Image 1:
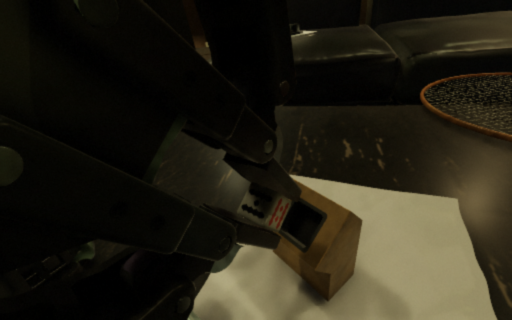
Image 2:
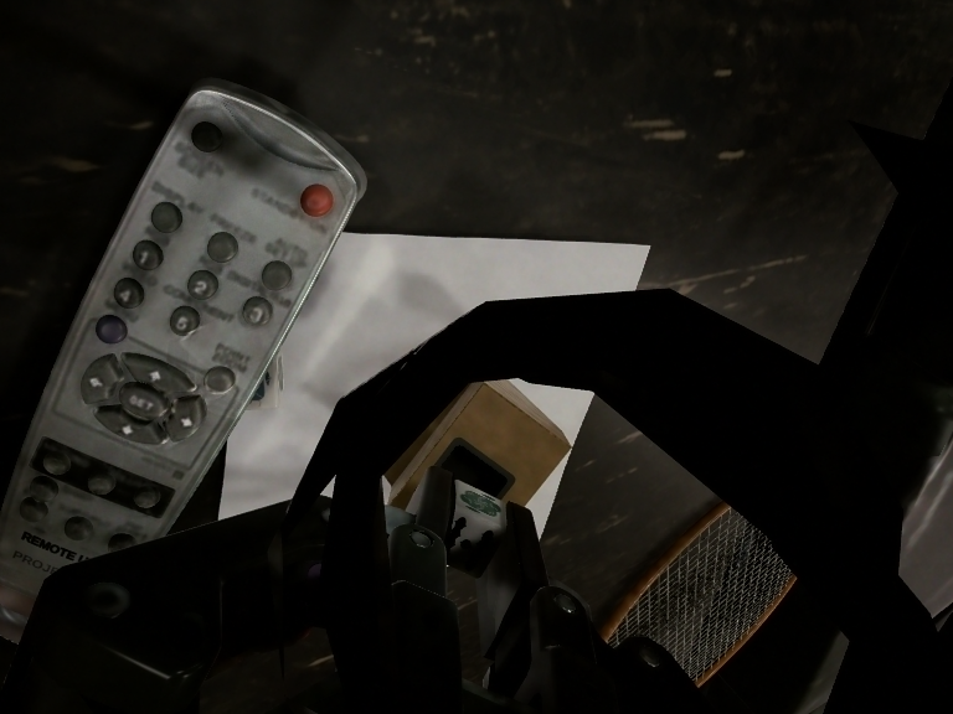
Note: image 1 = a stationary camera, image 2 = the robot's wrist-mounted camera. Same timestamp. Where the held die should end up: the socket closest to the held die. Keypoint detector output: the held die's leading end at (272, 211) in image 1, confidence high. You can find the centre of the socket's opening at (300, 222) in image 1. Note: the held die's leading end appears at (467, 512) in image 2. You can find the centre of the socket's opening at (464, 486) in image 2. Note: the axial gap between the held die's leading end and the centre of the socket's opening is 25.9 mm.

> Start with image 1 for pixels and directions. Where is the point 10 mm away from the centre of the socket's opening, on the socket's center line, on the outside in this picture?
(291, 218)

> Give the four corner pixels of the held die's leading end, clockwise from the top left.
(266, 190), (293, 201), (278, 233), (252, 219)

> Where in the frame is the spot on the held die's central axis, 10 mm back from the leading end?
(262, 205)

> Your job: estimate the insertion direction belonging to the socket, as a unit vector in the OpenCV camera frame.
[0.58, 0.39, 0.72]

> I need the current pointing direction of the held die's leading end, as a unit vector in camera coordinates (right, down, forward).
[0.48, 0.39, 0.78]

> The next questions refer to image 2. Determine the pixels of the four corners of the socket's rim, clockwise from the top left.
(458, 443), (509, 480), (471, 528), (420, 492)

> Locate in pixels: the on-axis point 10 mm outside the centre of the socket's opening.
(465, 497)

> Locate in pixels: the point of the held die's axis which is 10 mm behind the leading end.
(467, 531)

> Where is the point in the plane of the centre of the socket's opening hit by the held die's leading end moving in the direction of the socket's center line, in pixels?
(465, 481)

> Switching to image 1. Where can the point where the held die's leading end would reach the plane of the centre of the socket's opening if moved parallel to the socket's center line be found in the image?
(297, 222)

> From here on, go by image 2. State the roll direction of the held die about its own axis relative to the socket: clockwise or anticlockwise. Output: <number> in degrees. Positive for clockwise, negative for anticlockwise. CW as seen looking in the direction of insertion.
-9

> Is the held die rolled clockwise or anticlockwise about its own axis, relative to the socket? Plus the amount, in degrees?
9° anticlockwise

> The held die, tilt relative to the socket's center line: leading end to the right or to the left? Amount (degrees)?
2° right

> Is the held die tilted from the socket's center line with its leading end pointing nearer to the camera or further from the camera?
nearer

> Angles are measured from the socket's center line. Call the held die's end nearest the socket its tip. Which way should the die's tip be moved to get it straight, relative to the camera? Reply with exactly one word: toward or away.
away

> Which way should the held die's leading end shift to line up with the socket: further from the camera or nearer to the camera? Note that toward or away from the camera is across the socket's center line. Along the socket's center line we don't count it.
further
